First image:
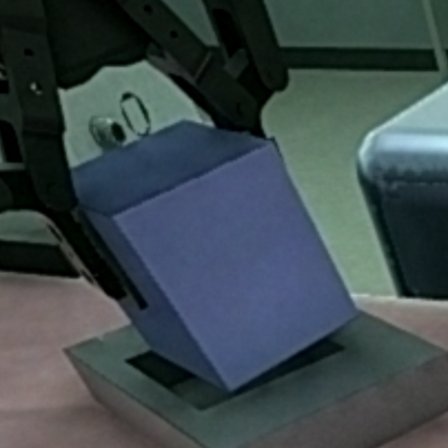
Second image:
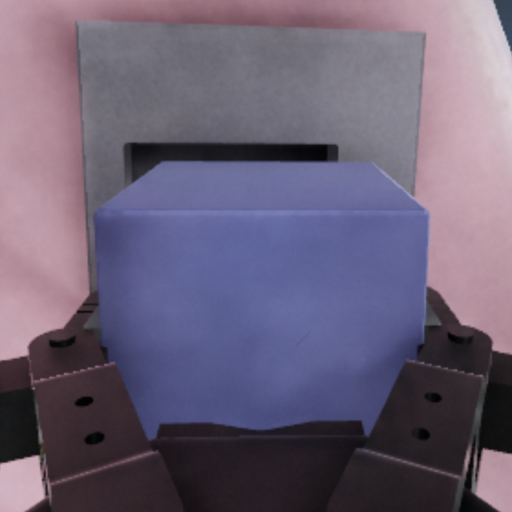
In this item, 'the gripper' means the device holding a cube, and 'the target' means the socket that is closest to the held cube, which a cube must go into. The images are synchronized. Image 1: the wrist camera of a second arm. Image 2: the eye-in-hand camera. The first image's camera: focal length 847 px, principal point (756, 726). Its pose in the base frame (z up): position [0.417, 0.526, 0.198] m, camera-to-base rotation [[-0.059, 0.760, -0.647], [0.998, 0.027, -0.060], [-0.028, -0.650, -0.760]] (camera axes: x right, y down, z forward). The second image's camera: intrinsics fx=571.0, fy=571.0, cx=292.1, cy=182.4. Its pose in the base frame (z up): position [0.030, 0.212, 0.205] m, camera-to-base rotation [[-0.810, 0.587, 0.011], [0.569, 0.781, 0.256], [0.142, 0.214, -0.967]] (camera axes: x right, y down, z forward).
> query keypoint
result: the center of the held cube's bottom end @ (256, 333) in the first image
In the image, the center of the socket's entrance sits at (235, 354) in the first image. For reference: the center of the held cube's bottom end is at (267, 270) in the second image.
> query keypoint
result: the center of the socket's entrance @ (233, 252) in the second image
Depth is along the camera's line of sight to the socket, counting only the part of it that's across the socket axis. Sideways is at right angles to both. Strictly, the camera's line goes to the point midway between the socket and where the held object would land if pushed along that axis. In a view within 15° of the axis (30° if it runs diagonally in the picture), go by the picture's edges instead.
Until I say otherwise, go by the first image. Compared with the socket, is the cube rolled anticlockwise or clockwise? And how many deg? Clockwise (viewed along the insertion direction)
1° anticlockwise
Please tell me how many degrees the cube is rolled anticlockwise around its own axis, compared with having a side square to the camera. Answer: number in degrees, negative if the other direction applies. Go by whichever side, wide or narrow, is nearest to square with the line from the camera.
+17
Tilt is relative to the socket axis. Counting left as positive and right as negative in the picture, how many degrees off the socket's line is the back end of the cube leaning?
7°
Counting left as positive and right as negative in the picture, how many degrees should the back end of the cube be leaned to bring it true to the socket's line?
-7°
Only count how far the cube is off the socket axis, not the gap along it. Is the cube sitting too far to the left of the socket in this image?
No
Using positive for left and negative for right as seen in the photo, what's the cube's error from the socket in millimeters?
-12 mm
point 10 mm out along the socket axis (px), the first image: (223, 331)
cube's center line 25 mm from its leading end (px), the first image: (220, 276)
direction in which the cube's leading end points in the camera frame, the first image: [0.13, 0.59, 0.79]
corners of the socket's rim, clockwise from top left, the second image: (123, 142), (338, 143), (329, 347), (130, 357)
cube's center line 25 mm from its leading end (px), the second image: (266, 299)
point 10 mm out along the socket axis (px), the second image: (234, 262)
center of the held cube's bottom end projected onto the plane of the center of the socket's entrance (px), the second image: (266, 263)
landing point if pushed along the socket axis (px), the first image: (262, 347)
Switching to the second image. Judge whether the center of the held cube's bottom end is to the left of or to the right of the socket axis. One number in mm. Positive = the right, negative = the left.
+10
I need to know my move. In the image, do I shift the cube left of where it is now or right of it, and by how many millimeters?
Left of it, 10 mm
